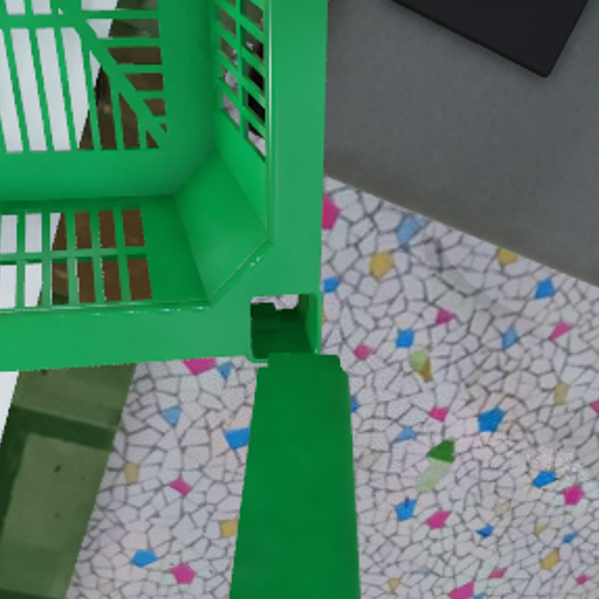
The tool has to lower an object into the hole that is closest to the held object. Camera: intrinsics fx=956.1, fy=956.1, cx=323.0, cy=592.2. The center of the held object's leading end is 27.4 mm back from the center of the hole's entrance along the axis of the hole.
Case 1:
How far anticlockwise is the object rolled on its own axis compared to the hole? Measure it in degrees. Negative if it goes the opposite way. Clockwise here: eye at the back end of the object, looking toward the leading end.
0.3
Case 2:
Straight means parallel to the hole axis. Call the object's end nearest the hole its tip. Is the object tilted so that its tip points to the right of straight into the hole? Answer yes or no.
yes
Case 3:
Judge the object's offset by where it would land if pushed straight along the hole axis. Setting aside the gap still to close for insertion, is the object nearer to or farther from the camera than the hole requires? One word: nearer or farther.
farther
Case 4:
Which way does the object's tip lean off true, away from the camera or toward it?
Away
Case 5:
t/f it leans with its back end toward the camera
true
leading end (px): (304, 386)
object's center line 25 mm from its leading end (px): (302, 440)
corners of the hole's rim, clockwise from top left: (249, 296), (317, 292), (315, 354), (251, 359)
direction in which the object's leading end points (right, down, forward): [0.00, -0.61, 0.80]
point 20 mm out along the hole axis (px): (298, 367)
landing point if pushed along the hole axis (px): (284, 329)
